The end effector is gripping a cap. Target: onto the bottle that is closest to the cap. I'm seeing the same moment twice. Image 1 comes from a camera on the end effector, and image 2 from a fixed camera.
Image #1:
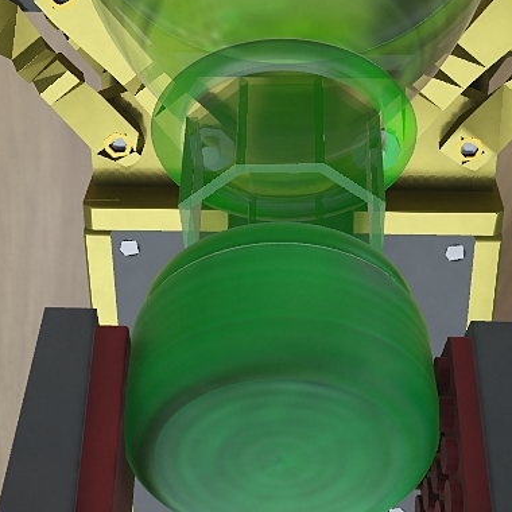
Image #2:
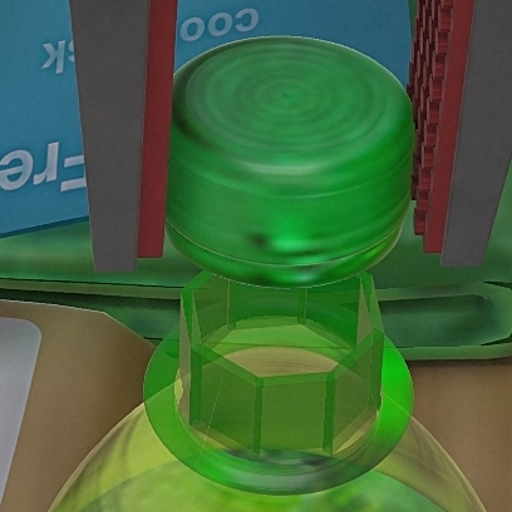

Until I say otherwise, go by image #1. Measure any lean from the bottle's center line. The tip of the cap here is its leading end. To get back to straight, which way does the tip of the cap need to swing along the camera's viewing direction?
Toward the camera

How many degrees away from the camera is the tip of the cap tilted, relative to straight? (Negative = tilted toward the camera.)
10°

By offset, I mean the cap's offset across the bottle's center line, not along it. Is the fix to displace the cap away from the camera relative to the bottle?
Yes

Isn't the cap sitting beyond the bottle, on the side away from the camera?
No
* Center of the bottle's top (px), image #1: (282, 230)
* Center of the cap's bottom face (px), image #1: (279, 320)
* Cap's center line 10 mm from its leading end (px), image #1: (280, 398)
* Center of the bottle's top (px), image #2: (282, 311)
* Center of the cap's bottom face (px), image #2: (281, 218)
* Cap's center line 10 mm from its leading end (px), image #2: (284, 147)
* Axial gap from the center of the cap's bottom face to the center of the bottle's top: 13.4 mm
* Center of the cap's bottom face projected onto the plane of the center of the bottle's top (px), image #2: (277, 298)
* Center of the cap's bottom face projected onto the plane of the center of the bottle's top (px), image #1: (280, 217)
